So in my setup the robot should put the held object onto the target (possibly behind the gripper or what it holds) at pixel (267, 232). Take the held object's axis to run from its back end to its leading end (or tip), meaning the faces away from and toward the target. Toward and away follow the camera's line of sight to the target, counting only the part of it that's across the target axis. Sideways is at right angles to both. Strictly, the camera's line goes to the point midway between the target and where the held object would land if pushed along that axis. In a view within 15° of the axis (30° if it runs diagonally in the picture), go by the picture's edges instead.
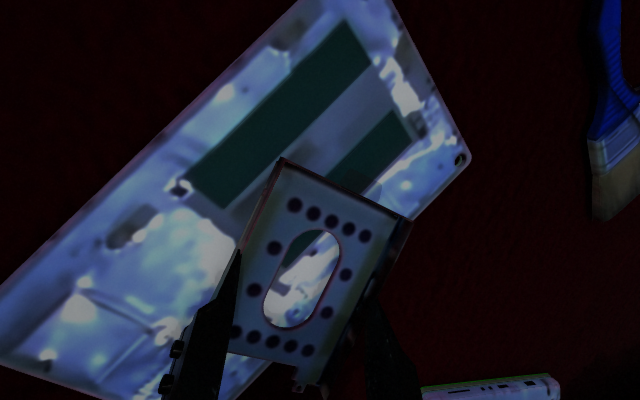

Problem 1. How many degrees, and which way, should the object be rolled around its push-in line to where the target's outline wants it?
20° clockwise.

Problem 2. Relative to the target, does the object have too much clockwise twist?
No.

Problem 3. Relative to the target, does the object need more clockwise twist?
Yes.

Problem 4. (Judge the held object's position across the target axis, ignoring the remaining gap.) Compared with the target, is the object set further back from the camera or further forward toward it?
Further back

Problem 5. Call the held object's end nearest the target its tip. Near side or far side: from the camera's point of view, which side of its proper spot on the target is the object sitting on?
Far side

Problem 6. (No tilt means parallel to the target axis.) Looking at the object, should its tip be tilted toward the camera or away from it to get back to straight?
toward
